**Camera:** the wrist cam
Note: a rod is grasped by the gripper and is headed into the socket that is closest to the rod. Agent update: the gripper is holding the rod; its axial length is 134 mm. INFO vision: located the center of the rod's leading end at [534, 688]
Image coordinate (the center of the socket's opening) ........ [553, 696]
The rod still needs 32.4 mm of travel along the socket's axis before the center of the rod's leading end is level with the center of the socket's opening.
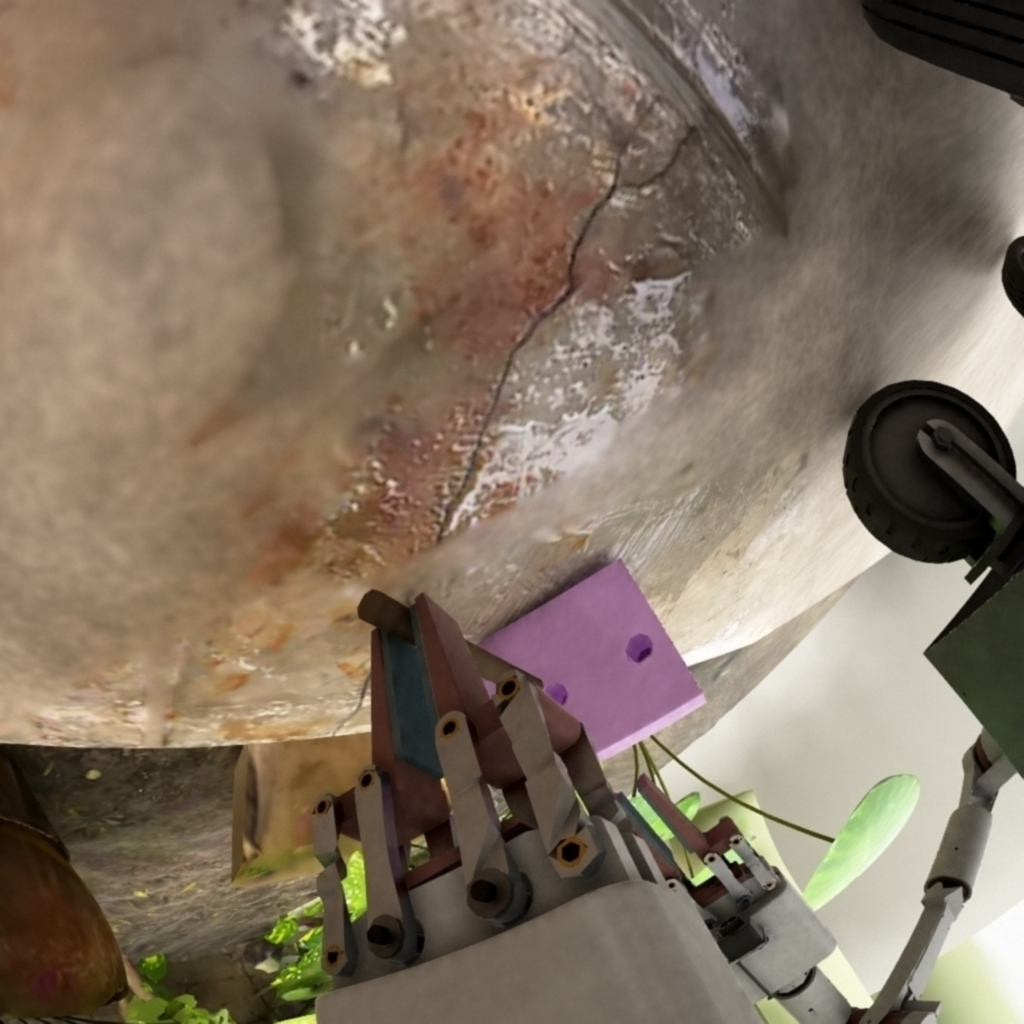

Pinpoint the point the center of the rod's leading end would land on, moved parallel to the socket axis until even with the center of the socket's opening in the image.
[553, 697]
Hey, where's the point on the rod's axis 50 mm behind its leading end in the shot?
[489, 666]
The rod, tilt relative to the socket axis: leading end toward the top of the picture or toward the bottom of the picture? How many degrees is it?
0°
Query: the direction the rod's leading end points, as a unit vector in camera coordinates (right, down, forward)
[0.44, 0.47, 0.76]
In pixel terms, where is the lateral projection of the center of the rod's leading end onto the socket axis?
[534, 687]
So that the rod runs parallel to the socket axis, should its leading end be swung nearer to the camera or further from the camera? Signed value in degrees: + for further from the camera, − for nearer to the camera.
3
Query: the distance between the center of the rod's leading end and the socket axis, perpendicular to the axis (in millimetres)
0.3 mm
